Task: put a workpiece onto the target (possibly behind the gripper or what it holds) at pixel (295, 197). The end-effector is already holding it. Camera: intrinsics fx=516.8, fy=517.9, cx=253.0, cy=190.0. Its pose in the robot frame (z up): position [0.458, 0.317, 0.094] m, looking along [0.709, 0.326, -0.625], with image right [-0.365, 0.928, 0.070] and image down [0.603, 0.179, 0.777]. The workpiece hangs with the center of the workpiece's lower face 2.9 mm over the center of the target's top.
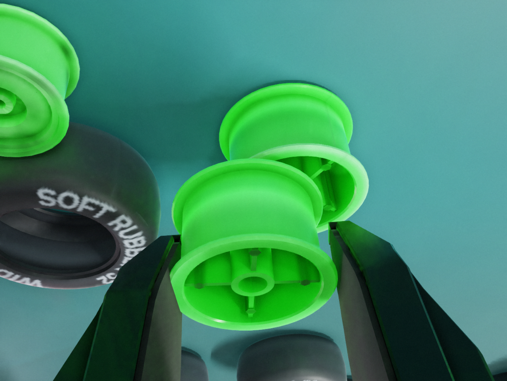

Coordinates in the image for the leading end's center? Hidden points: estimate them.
(247, 211)

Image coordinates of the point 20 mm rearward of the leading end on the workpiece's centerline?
(253, 287)

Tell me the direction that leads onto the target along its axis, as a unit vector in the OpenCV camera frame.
[-0.07, -0.78, 0.63]

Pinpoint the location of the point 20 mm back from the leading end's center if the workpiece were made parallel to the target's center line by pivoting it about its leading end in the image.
(253, 291)

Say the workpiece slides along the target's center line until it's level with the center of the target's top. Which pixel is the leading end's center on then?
(246, 201)

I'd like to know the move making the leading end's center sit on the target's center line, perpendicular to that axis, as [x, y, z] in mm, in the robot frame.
[-4.4, 10.3, 0.0]

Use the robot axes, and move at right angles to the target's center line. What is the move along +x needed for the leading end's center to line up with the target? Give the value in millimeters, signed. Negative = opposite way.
-4.4

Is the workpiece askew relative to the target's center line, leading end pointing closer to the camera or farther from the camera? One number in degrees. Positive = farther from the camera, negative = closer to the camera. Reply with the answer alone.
4

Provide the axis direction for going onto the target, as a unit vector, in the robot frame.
[0.00, 0.00, -1.00]

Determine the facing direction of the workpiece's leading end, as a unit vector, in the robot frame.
[0.06, 0.03, -1.00]

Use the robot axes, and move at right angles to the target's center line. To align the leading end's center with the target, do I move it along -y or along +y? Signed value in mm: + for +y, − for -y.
10.3
